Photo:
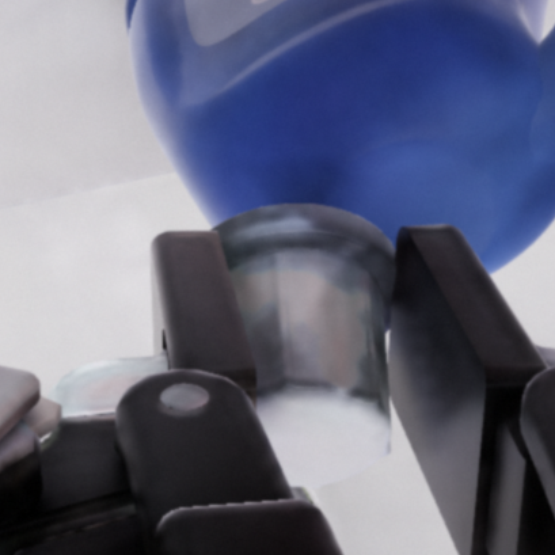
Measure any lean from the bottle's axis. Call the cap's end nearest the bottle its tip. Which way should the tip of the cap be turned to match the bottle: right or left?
Left
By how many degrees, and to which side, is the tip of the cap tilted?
7° to the right
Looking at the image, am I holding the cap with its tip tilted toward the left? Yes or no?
No
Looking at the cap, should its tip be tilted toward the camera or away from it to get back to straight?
away
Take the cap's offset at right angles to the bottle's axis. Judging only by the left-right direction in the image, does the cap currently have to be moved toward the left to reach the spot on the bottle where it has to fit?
No
